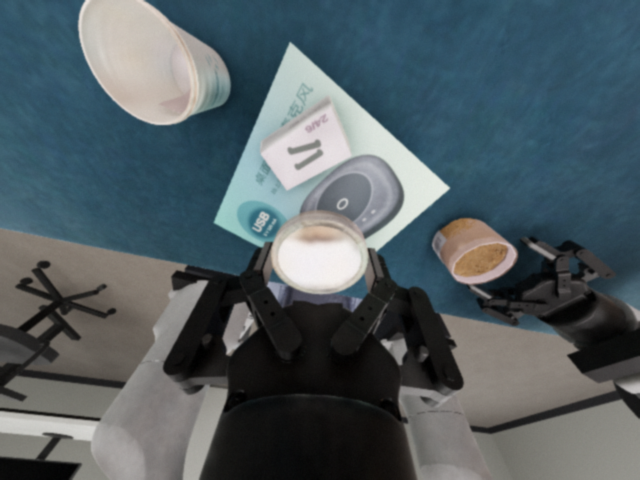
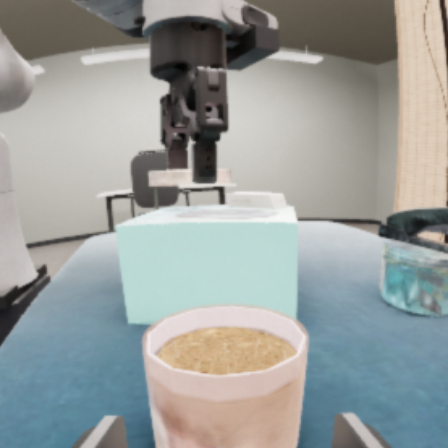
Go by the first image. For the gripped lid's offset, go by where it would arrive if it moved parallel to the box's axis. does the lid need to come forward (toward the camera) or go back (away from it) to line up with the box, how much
forward, 29.2 mm
